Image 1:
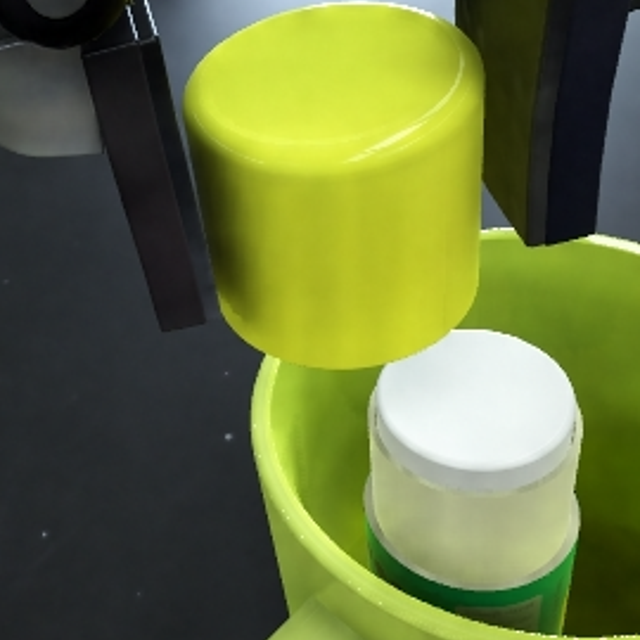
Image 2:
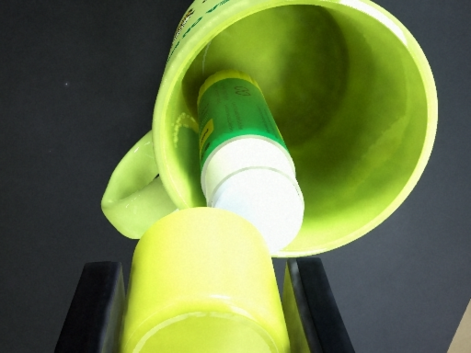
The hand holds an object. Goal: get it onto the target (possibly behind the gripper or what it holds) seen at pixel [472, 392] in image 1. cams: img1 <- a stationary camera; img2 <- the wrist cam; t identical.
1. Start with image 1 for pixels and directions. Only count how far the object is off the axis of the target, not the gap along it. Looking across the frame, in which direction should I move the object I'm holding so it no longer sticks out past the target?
To the right.
